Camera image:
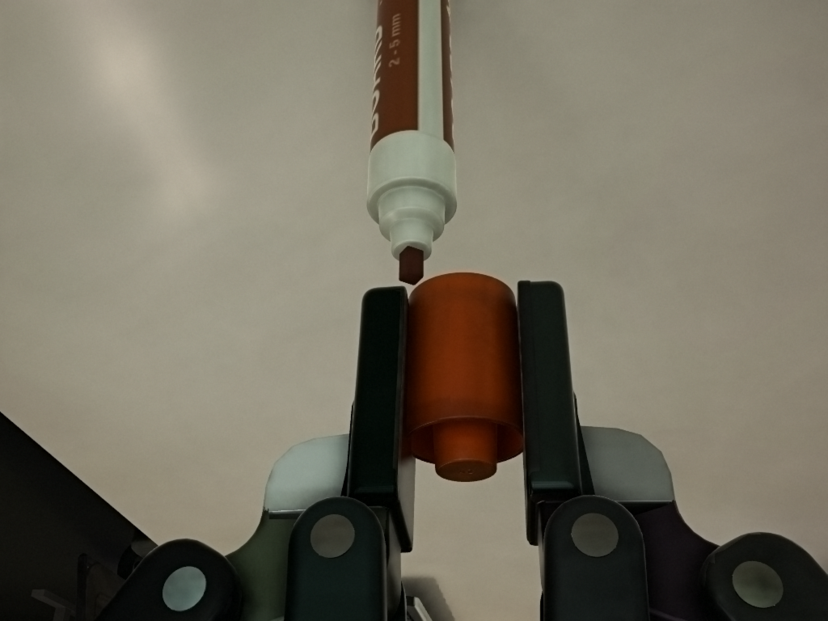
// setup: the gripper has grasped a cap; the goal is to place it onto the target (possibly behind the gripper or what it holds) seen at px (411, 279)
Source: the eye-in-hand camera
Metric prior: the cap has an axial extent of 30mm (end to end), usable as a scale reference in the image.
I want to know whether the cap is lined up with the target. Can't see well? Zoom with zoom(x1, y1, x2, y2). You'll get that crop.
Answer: zoom(280, 130, 640, 490)
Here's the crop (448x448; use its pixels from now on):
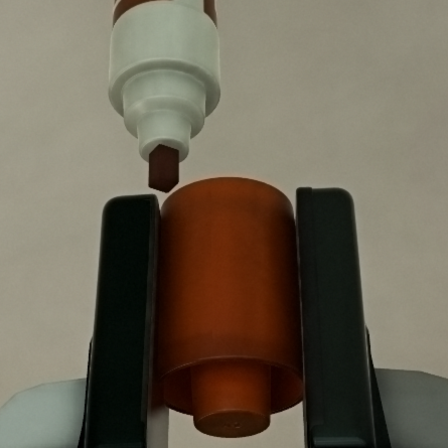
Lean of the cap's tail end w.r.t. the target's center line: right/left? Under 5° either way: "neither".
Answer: neither
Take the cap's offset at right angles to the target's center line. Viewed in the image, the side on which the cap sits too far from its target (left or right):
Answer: Right
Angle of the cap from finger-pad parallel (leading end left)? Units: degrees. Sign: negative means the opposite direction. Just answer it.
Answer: +0.8
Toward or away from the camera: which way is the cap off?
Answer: Toward the camera
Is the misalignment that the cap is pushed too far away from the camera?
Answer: No
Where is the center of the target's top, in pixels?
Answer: (163, 185)
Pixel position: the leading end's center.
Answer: (226, 213)
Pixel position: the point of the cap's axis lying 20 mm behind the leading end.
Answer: (229, 348)
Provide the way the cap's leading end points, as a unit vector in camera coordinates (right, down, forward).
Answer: [0.01, -0.85, 0.53]
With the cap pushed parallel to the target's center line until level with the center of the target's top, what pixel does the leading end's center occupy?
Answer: (224, 148)
